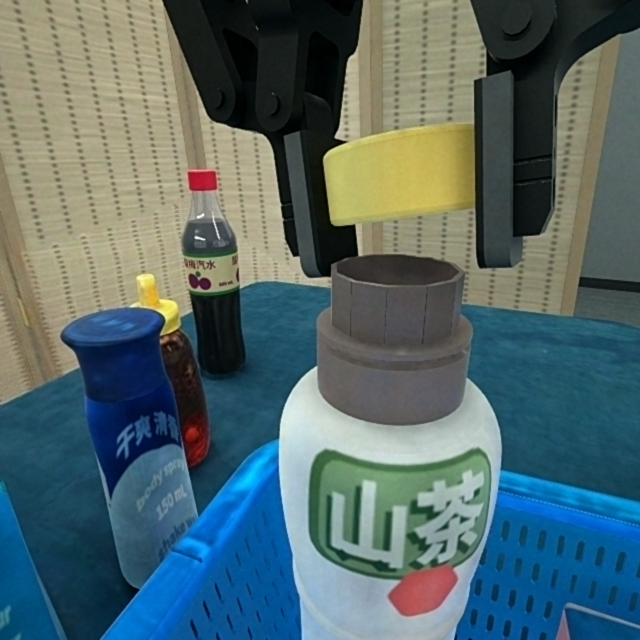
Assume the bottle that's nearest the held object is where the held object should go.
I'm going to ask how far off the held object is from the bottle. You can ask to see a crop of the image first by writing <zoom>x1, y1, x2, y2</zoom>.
<zoom>210, 60, 510, 360</zoom>
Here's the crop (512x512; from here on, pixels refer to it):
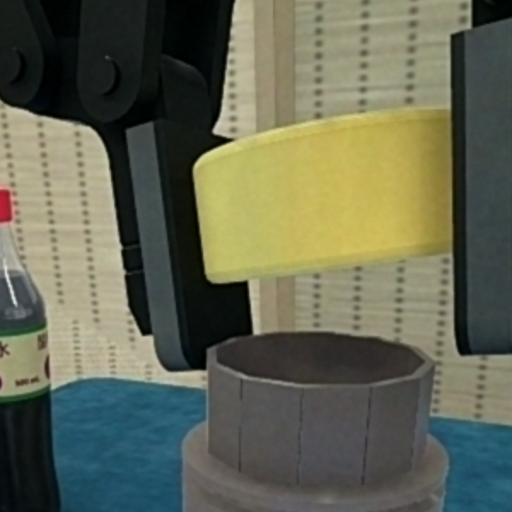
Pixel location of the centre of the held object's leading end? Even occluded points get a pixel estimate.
[337, 267]
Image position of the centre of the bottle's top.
[317, 355]
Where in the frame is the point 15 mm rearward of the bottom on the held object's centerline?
[329, 163]
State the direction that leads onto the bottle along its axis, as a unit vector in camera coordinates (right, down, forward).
[0.01, 0.93, 0.37]
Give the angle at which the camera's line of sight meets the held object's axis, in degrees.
89 deg
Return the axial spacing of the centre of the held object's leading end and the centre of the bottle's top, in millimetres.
12.6 mm
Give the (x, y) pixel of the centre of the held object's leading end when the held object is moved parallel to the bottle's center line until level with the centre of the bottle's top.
[332, 347]
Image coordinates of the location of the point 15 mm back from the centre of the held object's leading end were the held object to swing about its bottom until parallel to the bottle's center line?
[344, 161]
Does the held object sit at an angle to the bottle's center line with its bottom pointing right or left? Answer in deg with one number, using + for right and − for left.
8
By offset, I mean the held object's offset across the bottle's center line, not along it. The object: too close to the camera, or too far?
Too far
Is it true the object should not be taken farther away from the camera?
Yes
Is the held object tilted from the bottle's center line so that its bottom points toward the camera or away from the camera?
toward
